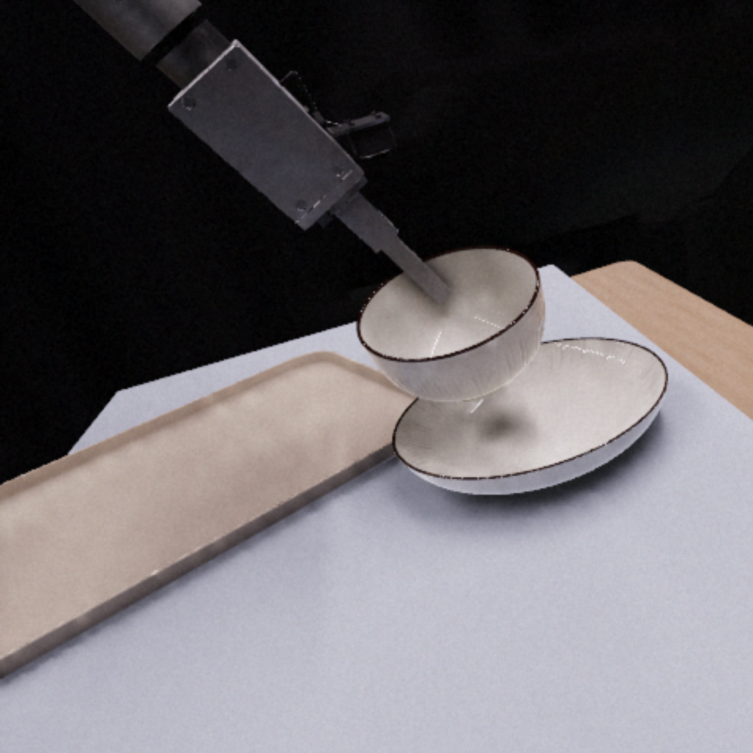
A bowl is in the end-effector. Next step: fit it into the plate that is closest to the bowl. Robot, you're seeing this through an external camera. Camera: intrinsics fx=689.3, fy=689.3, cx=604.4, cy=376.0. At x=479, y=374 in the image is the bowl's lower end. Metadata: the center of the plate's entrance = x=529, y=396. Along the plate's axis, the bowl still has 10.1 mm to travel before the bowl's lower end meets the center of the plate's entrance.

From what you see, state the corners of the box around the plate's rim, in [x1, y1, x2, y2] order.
[394, 338, 664, 476]
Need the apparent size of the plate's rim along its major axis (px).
279
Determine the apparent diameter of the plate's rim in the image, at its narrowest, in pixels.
120
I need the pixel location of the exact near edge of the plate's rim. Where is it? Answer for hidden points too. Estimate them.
x=554, y=463
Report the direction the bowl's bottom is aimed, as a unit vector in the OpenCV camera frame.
[0.18, 0.73, 0.66]
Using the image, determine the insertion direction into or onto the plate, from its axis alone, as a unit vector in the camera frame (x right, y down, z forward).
[0.20, 0.88, 0.43]
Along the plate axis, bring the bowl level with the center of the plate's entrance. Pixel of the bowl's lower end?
x=483, y=387
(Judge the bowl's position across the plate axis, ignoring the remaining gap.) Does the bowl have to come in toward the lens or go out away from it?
in
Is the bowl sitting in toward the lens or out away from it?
out
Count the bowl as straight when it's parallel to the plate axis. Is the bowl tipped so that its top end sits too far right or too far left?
left
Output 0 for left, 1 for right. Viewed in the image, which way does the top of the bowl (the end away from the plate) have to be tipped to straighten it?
1
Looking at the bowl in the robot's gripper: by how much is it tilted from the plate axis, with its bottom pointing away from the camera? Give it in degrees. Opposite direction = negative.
16
